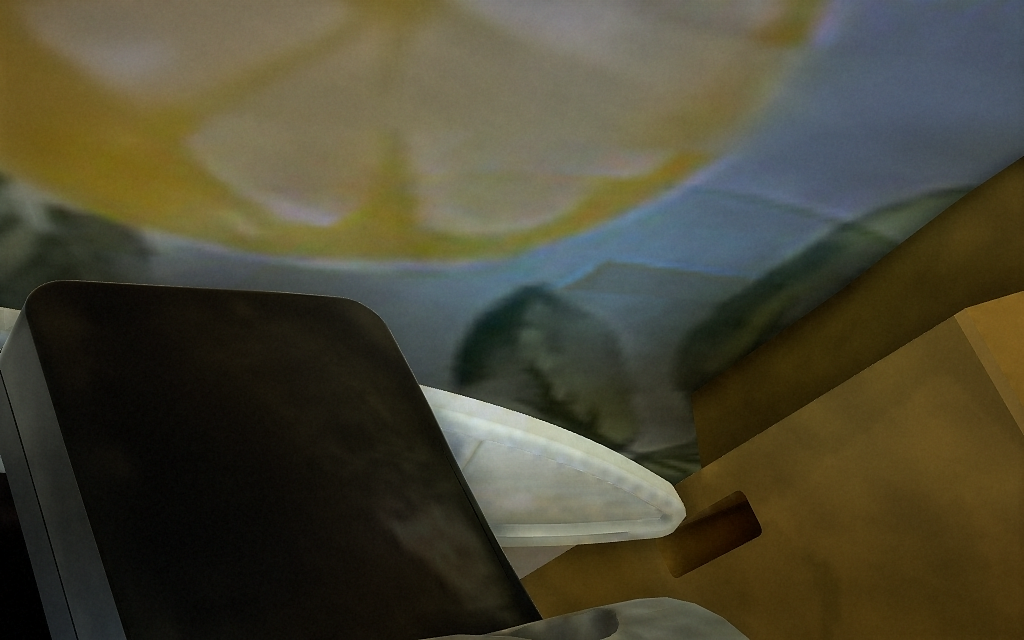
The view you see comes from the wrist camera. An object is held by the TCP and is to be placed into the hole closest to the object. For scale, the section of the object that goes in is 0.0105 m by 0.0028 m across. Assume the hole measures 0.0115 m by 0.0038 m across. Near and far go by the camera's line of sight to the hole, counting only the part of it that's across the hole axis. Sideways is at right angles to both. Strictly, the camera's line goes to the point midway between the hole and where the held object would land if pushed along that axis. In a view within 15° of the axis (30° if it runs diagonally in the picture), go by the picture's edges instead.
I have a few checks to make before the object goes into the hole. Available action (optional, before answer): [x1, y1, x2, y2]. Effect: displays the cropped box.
[390, 140, 890, 640]
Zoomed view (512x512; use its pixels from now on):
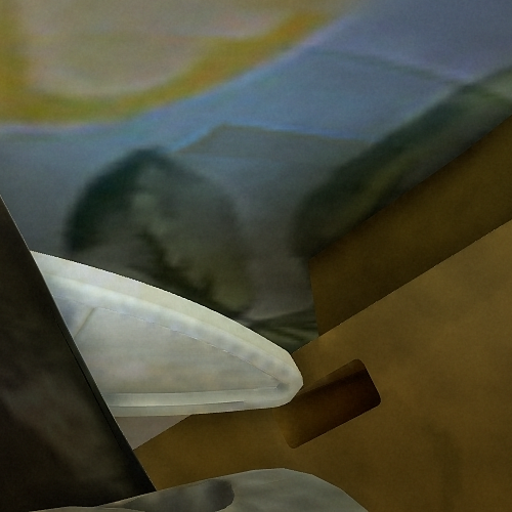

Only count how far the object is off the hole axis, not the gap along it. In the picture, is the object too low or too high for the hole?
It's too high in the picture.

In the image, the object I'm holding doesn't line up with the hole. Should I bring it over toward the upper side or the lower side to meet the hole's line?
lower

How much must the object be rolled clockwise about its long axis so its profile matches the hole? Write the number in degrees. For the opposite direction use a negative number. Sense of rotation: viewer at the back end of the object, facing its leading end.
23.0

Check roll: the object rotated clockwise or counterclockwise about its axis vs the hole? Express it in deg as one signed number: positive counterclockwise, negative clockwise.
23.0
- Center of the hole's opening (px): x=323, y=405
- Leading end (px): x=291, y=381
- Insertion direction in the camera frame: [0.76, -0.17, 0.62]
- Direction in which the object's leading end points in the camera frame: [0.81, 0.21, 0.55]
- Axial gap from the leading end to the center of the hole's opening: 2.8 mm
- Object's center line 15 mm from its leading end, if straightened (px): x=143, y=438
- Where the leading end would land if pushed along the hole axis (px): x=316, y=371
